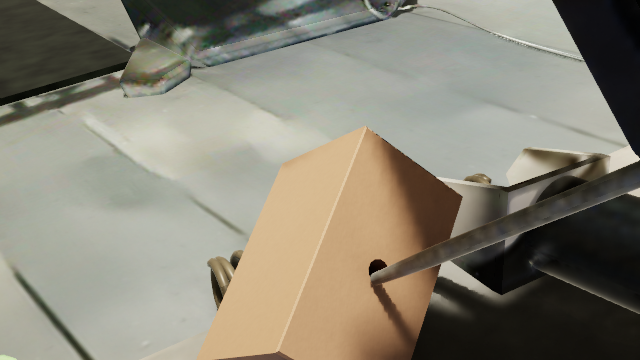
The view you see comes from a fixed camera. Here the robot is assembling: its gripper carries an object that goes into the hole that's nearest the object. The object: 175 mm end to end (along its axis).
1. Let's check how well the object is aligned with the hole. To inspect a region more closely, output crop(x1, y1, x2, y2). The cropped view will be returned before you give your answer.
crop(330, 240, 450, 360)
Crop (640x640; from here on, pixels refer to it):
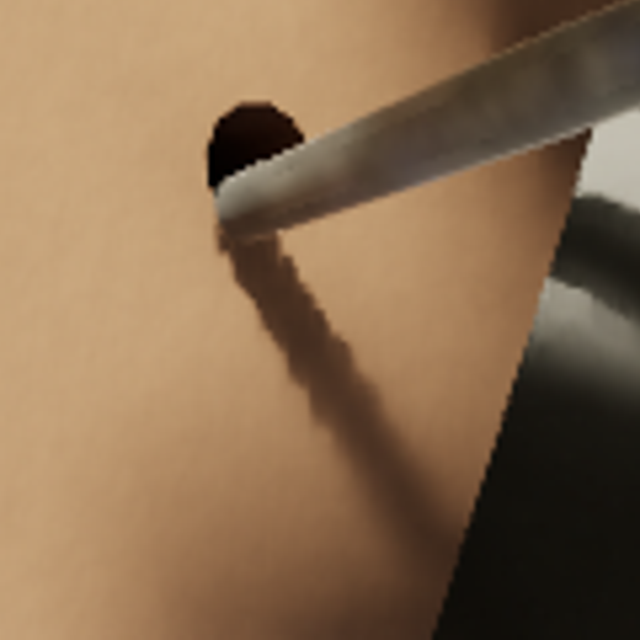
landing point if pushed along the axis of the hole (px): (227, 212)
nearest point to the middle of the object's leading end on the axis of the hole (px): (274, 165)

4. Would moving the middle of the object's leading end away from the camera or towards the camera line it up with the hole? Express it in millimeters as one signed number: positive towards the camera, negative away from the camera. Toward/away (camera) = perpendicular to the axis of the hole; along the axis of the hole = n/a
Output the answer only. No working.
-2

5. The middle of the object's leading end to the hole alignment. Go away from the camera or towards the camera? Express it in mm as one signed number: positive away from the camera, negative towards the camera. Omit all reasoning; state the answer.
+2

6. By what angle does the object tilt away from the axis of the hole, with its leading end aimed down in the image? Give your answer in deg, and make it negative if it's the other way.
+6

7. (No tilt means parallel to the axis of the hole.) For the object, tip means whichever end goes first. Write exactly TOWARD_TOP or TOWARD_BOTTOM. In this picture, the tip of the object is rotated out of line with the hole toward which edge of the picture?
TOWARD_BOTTOM

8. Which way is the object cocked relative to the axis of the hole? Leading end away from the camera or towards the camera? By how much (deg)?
towards, 2°
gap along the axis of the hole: 1 mm
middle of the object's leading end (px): (241, 209)
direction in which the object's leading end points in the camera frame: [-0.54, 0.32, 0.78]
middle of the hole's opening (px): (260, 168)
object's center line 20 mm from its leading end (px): (532, 94)
